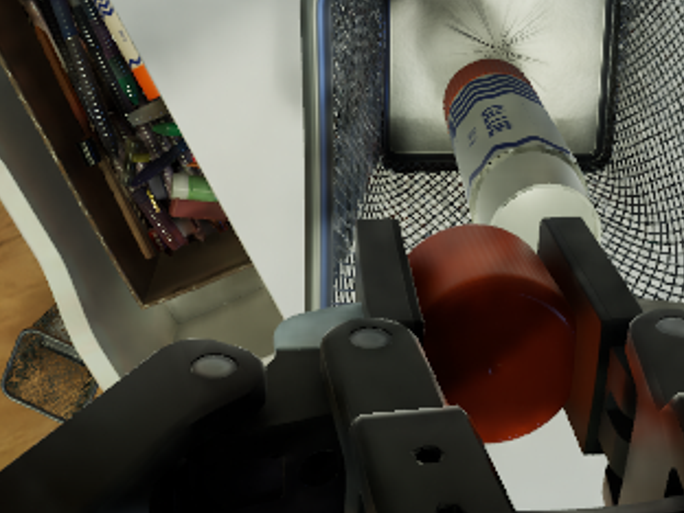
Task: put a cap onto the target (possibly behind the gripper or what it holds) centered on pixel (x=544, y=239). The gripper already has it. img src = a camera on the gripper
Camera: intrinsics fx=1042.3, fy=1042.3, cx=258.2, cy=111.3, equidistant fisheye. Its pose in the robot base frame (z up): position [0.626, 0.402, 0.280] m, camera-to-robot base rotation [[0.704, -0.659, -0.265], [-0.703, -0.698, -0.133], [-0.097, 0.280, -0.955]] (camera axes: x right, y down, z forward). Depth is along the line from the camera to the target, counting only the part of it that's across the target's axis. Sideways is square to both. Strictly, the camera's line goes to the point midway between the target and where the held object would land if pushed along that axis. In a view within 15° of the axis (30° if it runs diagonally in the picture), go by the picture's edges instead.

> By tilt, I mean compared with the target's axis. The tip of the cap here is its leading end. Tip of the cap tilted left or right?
Left
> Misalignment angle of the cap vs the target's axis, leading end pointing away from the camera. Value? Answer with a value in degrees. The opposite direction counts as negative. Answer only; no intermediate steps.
3
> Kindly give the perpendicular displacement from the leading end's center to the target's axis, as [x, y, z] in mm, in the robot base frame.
[10.2, -16.8, 0.0]
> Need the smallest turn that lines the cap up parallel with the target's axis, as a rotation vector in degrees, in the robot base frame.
[1, -6, 0]
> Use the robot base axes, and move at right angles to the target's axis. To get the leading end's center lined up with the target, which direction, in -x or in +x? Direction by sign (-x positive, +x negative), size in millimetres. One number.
-10.2
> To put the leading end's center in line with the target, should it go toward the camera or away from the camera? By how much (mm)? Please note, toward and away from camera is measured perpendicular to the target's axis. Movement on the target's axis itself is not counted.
away, 11.0 mm
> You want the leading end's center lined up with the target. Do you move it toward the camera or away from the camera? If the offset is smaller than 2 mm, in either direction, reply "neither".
away
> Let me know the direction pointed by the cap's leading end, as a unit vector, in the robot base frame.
[-0.11, -0.01, -0.99]
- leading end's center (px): x=468, y=302
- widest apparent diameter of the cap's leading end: 166 px
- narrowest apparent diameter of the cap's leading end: 150 px
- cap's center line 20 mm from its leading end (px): x=490, y=353
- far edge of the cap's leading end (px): x=491, y=372
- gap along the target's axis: 38.0 mm
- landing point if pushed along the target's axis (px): x=451, y=215
